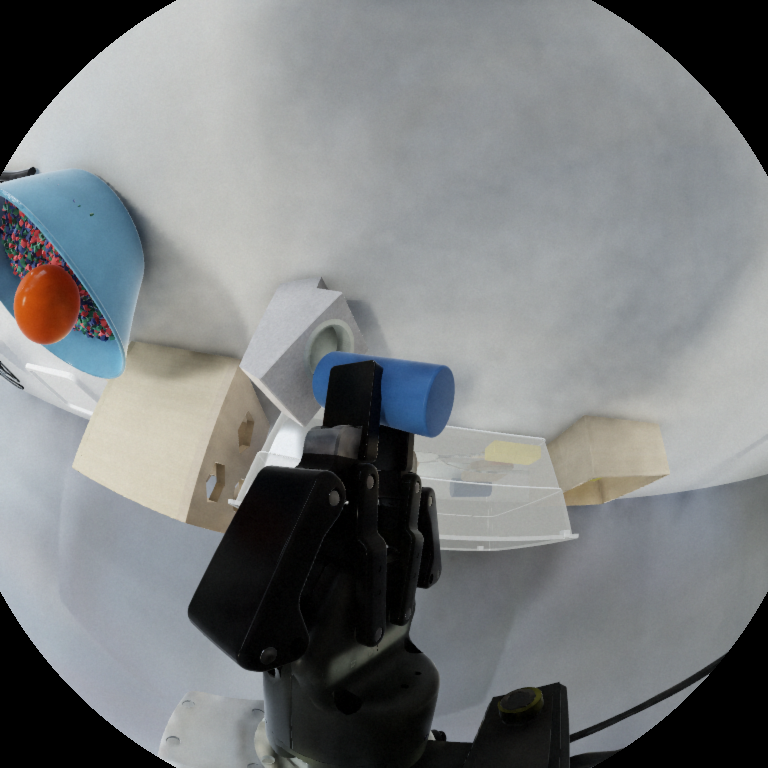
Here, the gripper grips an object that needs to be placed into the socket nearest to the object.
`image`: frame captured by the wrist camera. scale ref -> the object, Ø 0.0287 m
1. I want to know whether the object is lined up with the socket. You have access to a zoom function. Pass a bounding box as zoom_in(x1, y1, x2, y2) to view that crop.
zoom_in(250, 280, 470, 500)
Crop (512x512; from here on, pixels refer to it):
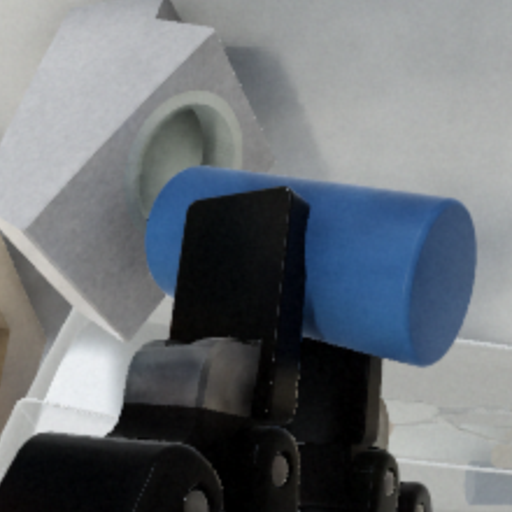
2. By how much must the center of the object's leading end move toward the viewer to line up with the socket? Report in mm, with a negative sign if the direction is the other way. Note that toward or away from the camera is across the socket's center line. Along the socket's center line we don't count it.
-0.7
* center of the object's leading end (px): (192, 233)
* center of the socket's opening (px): (187, 169)
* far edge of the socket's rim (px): (227, 187)
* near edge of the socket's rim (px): (142, 148)
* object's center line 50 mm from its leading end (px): (405, 276)
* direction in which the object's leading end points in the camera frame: [-0.82, -0.15, 0.55]
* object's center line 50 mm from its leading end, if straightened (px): (392, 322)
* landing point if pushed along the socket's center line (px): (164, 220)
